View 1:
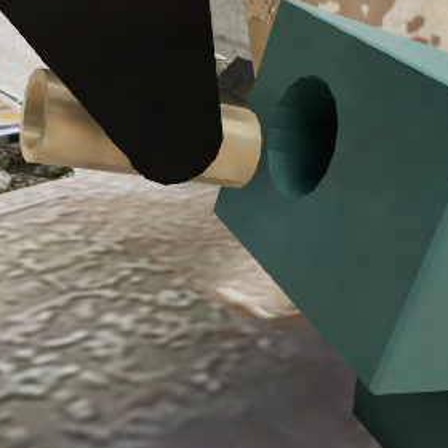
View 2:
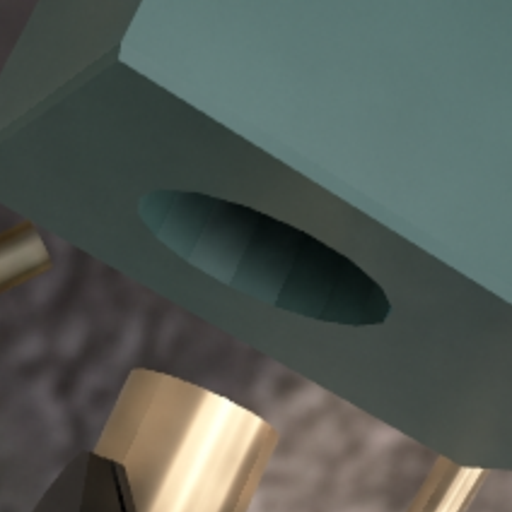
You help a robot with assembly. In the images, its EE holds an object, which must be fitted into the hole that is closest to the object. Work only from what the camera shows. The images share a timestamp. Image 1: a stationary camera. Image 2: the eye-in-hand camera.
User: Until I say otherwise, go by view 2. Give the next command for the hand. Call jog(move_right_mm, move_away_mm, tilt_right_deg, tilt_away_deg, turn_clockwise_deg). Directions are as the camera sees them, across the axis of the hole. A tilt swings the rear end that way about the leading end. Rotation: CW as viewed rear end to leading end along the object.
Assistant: jog(-0.5, -2.5, -1, -1, 0)
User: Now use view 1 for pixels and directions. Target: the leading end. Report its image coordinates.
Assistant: (240, 148)
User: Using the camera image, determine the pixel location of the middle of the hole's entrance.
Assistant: (300, 137)
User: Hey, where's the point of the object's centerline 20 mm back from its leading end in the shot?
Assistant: (41, 116)
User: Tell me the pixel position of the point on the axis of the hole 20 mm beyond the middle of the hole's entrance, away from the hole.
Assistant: (126, 101)
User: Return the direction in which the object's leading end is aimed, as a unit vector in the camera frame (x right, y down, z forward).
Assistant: [0.77, 0.06, 0.64]
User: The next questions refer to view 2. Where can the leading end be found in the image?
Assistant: (204, 404)
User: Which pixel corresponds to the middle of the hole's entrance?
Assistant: (262, 260)
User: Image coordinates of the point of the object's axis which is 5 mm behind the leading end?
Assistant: (164, 493)
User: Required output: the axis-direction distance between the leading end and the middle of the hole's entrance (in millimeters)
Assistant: 8 mm
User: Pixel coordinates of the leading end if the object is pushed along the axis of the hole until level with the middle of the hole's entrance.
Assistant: (264, 277)
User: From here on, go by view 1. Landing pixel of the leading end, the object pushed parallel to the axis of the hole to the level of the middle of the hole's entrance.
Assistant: (299, 159)
